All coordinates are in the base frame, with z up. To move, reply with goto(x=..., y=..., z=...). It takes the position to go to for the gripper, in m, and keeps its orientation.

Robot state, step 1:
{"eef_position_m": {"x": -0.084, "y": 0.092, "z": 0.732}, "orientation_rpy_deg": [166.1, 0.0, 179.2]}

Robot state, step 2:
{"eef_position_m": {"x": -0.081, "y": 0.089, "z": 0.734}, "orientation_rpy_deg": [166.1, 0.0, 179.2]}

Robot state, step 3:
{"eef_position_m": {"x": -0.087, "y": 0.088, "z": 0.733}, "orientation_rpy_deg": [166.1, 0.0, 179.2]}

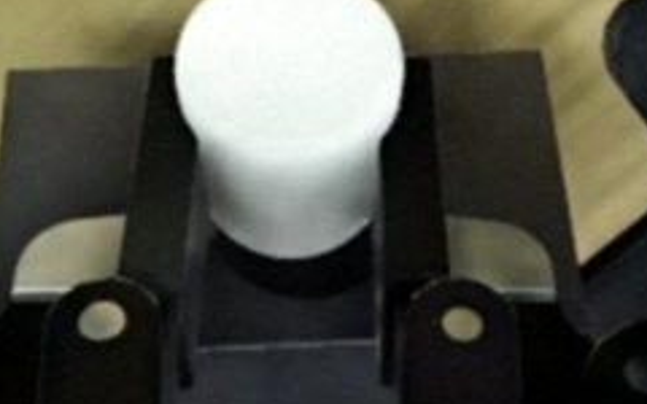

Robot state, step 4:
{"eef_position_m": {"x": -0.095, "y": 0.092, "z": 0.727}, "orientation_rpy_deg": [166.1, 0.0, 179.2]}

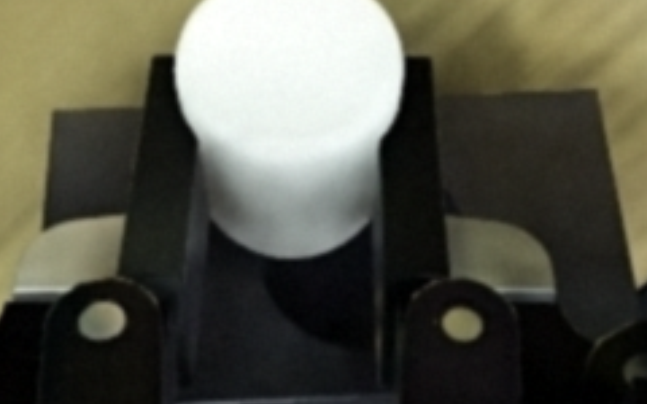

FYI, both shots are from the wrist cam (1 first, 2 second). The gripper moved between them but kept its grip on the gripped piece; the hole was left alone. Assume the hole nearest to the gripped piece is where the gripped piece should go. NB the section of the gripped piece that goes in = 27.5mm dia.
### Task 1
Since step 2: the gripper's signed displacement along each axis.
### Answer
{"x": -0.014, "y": 0.003, "z": -0.007}

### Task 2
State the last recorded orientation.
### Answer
[166.1, 0.0, 179.2]

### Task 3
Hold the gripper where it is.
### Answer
goto(x=-0.095, y=0.092, z=0.727)
